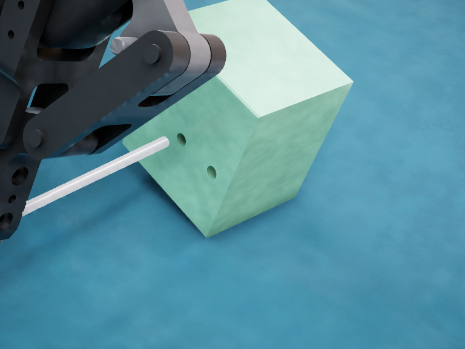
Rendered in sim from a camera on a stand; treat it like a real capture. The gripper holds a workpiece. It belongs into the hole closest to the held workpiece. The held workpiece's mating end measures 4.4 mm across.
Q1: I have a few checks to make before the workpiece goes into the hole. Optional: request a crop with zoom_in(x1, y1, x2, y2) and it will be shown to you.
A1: zoom_in(90, 80, 200, 190)
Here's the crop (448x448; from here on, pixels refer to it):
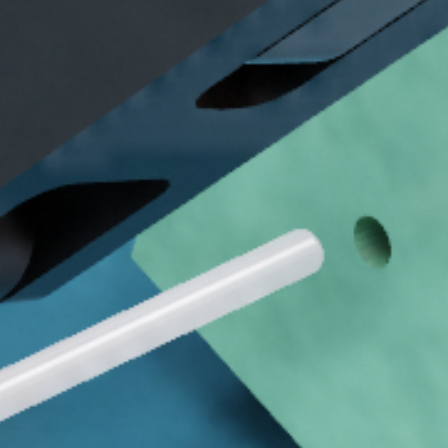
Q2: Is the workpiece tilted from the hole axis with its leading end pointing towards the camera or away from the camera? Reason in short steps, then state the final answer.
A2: If it were straight, the workpiece would be seen about 54° from end-on
It's seen about 49° from end-on
Its rear end leans 54 - 49 = 5° towards the camera, so its leading end points away from the camera
Answer: away
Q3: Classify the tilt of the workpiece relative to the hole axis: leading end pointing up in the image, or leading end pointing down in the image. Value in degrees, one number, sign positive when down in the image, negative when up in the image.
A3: -4
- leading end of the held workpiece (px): (309, 248)
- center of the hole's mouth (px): (372, 242)
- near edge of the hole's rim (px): (388, 236)
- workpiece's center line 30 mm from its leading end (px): (79, 358)
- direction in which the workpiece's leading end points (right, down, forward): [0.64, -0.35, 0.68]
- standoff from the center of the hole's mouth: 6.8 mm
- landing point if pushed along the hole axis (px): (364, 228)
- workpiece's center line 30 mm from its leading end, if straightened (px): (55, 342)
